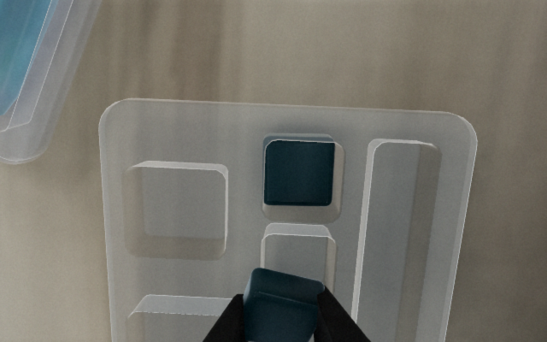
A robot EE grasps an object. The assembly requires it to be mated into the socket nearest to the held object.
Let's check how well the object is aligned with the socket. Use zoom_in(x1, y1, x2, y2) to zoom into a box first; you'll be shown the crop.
zoom_in(200, 172, 370, 342)
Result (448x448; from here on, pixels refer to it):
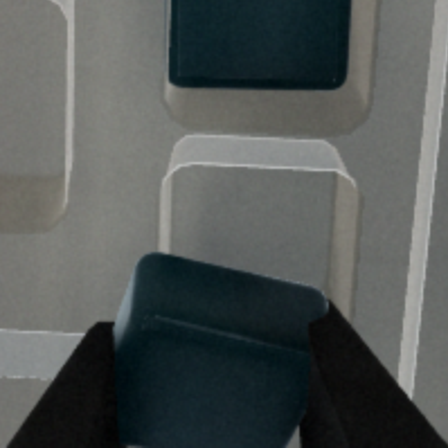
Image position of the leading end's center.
[210, 324]
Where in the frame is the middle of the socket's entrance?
[256, 264]
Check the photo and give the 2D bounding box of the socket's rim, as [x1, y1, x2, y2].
[153, 163, 364, 361]
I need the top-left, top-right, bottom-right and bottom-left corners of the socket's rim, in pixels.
[160, 163], [364, 173], [347, 361], [153, 352]
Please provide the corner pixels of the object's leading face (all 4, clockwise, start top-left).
[141, 239], [331, 281], [271, 400], [97, 364]
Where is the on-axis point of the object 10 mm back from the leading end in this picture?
[208, 405]
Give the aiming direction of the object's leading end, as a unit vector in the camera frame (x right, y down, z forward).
[0.03, -0.53, 0.85]
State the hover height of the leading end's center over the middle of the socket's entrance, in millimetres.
6.3 mm
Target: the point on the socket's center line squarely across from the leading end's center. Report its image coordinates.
[258, 293]
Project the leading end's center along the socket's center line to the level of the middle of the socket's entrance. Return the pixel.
[210, 294]
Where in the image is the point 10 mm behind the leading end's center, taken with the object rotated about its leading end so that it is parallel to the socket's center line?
[210, 380]
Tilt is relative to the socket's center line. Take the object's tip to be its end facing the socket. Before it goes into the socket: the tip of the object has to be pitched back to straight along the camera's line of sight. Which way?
Away from the lens
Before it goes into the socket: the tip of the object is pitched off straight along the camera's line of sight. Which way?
Toward the lens
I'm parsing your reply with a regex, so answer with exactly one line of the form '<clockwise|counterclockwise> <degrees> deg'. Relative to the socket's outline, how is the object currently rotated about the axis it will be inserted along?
clockwise 13 deg
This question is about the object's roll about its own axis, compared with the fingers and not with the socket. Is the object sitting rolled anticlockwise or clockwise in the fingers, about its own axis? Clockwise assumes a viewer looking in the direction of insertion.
clockwise
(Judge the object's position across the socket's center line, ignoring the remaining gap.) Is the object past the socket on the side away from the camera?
Yes
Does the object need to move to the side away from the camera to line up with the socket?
No
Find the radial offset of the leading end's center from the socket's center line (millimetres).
6.3 mm
